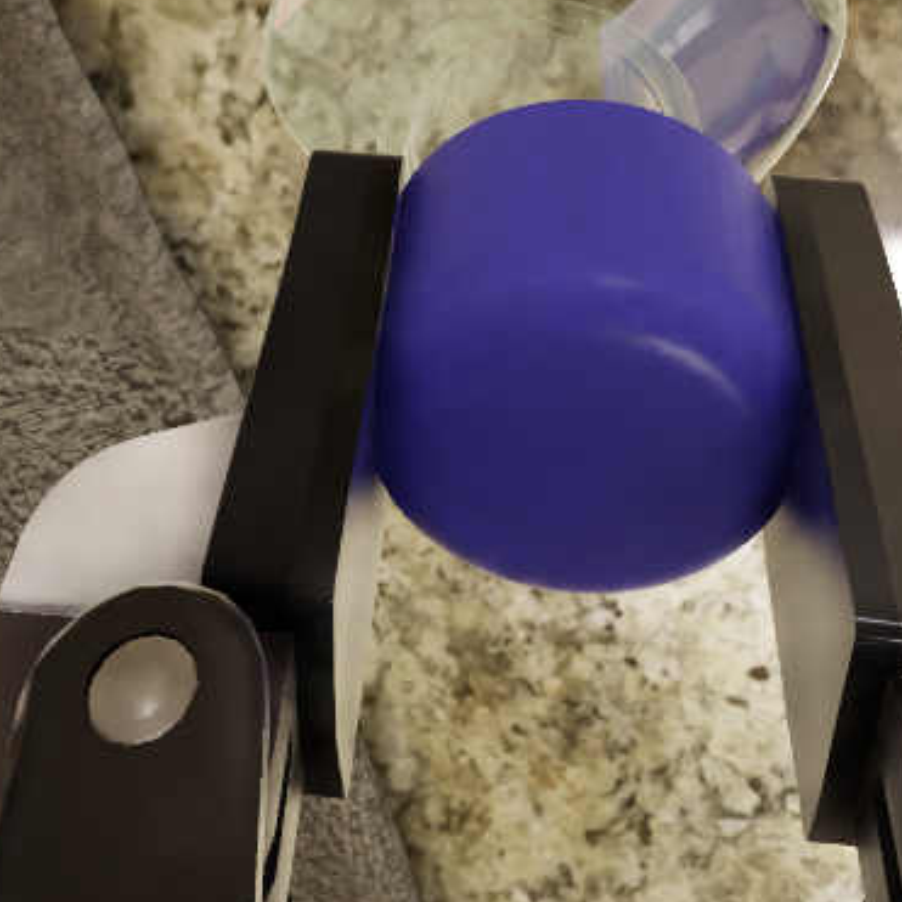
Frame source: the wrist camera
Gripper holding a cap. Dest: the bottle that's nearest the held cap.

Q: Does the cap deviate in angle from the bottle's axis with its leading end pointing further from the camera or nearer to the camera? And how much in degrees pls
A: 12° nearer
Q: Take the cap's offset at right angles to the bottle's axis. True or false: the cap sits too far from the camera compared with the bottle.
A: False
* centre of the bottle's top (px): [534, 223]
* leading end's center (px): [581, 260]
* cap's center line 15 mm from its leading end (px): [582, 407]
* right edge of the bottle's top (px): [684, 231]
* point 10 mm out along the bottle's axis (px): [529, 282]
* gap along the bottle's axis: 7.3 mm
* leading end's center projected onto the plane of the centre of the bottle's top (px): [581, 217]
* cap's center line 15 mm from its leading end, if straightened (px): [581, 368]
